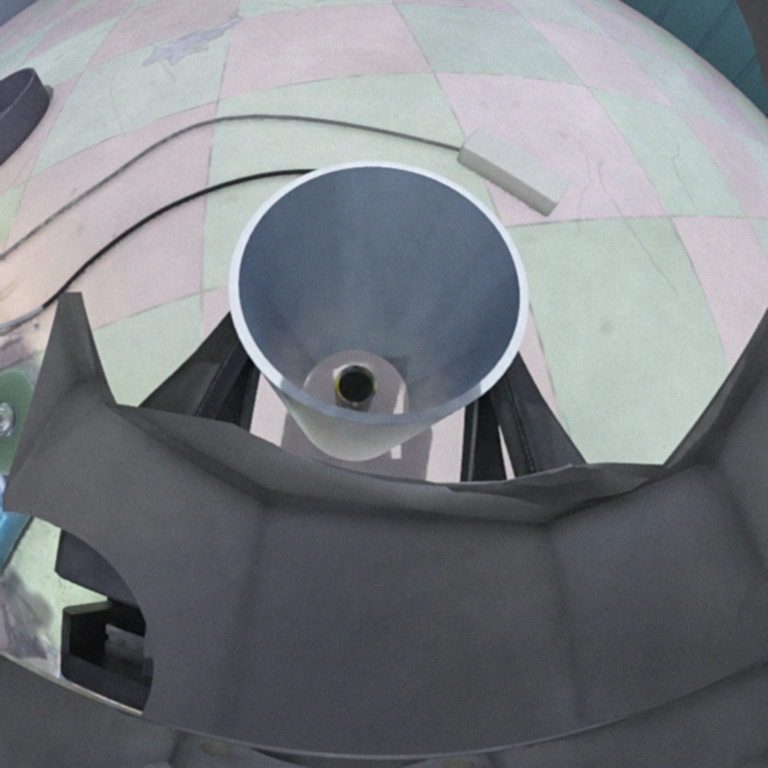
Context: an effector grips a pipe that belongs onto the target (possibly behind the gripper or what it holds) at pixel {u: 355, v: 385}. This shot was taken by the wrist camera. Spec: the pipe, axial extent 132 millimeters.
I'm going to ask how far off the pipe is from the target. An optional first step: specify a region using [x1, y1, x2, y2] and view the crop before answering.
[250, 320, 450, 520]
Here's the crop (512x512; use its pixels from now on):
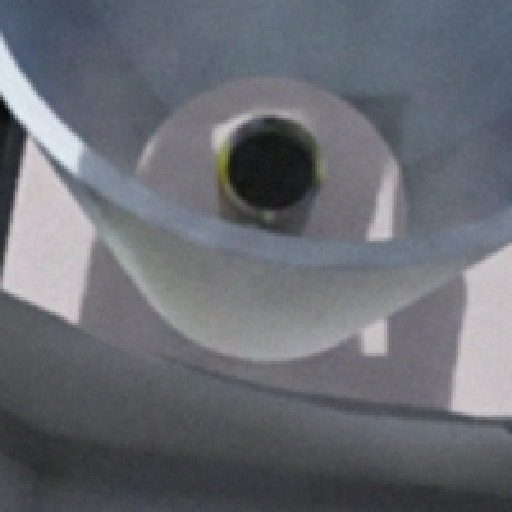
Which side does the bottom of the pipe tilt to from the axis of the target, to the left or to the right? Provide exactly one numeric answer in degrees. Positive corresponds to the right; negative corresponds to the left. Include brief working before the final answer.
Bottom at (268, 210)
50 mm back along its center line: (282, 146)
If it were straight, that would be at (279, 147)
The difference has a component of 2.9 px to the right
At about 6.59 px/mm, that's 2.9 / 6.59 = 0.4 mm
Its back end leans asin(0.4 / 50) = 0° that way
=> 0
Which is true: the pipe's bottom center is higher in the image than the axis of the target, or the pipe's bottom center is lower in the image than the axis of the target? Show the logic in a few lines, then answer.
Bottom at (268, 210), target at (270, 167)
Gap along the axis ≈ 9.0 mm
Pushed straight on, it lands at (267, 219)
Its miss has a component of 51.9 px toward the bottom of the picture
Scale that way ≈ 4.65 px/mm
Offset = 51.9 / 4.65 = 11.2 mm
=> Lower
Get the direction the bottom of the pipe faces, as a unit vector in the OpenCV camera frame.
[-0.11, 0.24, 0.96]
